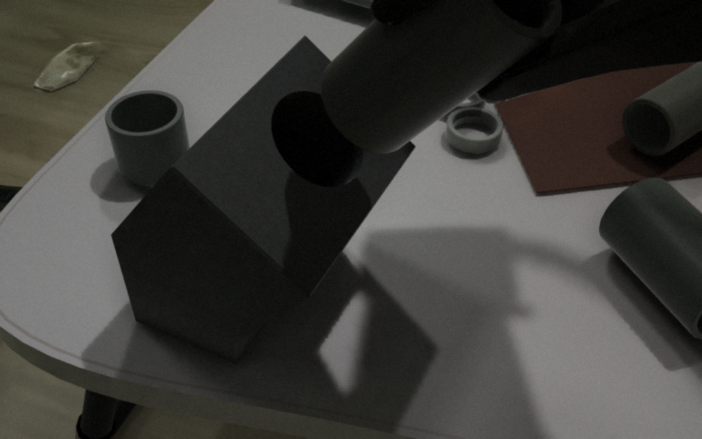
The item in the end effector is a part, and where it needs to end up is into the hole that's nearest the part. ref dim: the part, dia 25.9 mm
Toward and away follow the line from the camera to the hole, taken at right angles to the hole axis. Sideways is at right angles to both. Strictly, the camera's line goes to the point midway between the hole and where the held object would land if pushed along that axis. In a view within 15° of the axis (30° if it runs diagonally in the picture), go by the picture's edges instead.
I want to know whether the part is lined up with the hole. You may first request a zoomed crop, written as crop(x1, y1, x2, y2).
crop(230, 0, 550, 320)
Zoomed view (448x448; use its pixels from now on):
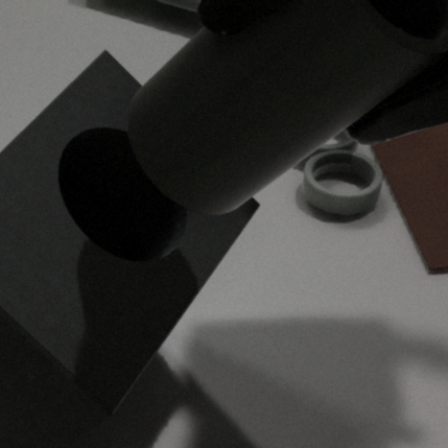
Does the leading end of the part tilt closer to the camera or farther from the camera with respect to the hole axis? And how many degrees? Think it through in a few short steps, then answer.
If it were straight, the part would be seen about 47° from end-on
It's seen about 47° from end-on
Its rear end leans 47 - 47 = 0°
So: 0 degrees
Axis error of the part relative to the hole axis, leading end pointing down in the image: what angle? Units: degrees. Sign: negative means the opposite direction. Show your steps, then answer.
Leading end at (191, 146)
30 mm back along its center line: (304, 51)
If it were straight, that would be at (302, 49)
The difference has a component of 2.3 px down in the image
At about 6.7 px/mm, that's 2.3 / 6.7 = 0.3 mm
Its rear end leans asin(0.3 / 30) = 1° that way, so its leading end points up in the image
So: -1
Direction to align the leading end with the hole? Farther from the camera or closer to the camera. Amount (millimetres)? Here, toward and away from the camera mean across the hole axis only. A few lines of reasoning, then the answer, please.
Leading end at (191, 146), hole at (124, 193)
Gap along the axis ≈ 22.1 mm
Pushed straight in, it lands at (124, 204)
Its miss has a component of 8.0 px closer to the camera
Scale that way ≈ 3.95 px/mm
Offset = 8.0 / 3.95 = 2.0 mm
So: 2.0 mm farther
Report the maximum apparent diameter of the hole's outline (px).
150
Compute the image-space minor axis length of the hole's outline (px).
109
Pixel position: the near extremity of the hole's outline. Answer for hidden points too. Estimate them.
(81, 230)
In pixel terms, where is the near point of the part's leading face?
(150, 182)
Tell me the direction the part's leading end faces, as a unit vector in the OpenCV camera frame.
[-0.55, 0.37, 0.75]
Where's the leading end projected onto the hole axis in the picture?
(191, 134)
